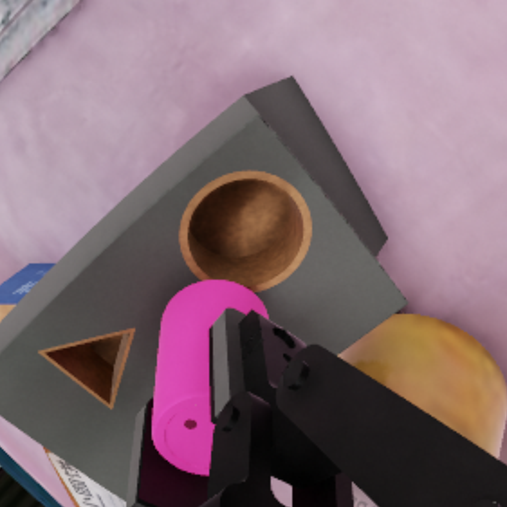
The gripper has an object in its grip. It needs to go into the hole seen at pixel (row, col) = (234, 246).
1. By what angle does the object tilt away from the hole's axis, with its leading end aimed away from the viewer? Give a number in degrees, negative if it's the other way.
-2
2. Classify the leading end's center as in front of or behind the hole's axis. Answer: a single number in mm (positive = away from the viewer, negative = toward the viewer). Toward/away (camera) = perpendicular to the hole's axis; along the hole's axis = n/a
24.1
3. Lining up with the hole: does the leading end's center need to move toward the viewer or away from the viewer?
Toward
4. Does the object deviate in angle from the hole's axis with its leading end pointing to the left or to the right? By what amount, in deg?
Right, 6°
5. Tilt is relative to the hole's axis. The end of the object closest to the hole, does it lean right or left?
It leans right.
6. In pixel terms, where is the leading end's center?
[215, 326]
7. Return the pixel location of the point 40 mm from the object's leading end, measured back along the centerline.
[213, 416]
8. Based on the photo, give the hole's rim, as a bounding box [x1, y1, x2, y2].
[188, 179, 303, 286]
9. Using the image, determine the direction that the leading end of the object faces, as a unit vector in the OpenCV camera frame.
[-0.06, -0.64, 0.76]
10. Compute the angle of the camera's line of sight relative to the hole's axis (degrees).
22°
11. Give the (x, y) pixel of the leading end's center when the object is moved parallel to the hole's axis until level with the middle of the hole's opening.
[213, 317]
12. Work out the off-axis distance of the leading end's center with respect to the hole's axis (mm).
28.2 mm
